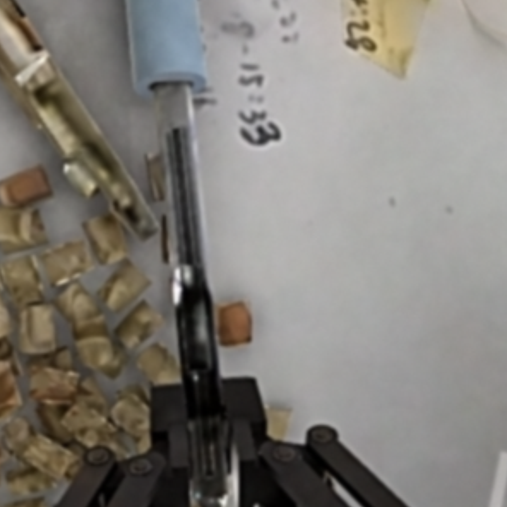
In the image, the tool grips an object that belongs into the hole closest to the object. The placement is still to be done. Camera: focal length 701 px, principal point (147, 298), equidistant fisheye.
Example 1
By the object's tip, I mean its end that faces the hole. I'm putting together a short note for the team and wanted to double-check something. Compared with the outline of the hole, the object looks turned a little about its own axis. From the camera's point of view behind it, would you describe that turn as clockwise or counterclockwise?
Counterclockwise

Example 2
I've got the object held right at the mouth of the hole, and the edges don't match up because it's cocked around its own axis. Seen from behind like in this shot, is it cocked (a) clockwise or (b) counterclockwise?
b

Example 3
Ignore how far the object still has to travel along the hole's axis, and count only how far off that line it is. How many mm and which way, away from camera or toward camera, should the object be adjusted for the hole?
2.2 mm away from the camera.

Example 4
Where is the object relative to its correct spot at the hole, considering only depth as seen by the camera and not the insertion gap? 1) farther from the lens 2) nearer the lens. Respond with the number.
2

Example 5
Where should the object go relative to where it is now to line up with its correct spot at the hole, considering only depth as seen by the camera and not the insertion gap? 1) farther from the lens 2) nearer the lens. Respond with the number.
1
